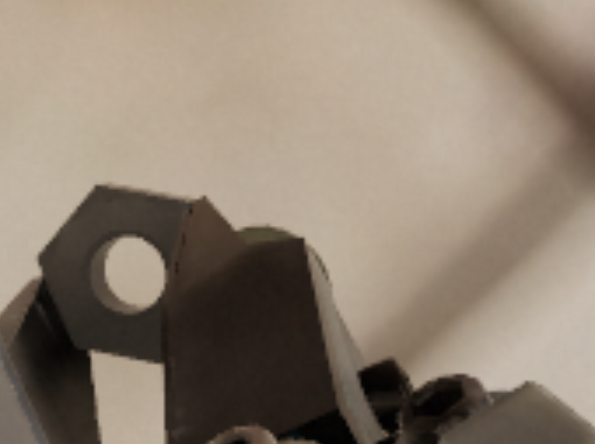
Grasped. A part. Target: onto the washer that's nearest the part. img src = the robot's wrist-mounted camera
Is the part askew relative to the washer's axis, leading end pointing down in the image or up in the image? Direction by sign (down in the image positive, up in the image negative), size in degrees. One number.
2
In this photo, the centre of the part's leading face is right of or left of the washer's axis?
left
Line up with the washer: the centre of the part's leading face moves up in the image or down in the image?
down
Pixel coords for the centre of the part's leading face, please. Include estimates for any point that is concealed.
[142, 268]
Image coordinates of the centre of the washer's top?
[258, 298]
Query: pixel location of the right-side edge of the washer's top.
[329, 301]
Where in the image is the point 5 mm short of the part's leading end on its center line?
[132, 272]
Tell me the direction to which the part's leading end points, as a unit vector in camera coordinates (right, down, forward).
[0.17, -0.02, 0.98]
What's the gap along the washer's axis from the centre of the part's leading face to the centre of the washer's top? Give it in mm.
Hard to tell from nearly end-on: about 25 to 47 mm. A look from the side would settle it.
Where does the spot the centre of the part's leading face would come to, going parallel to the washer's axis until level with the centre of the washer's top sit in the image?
[229, 235]
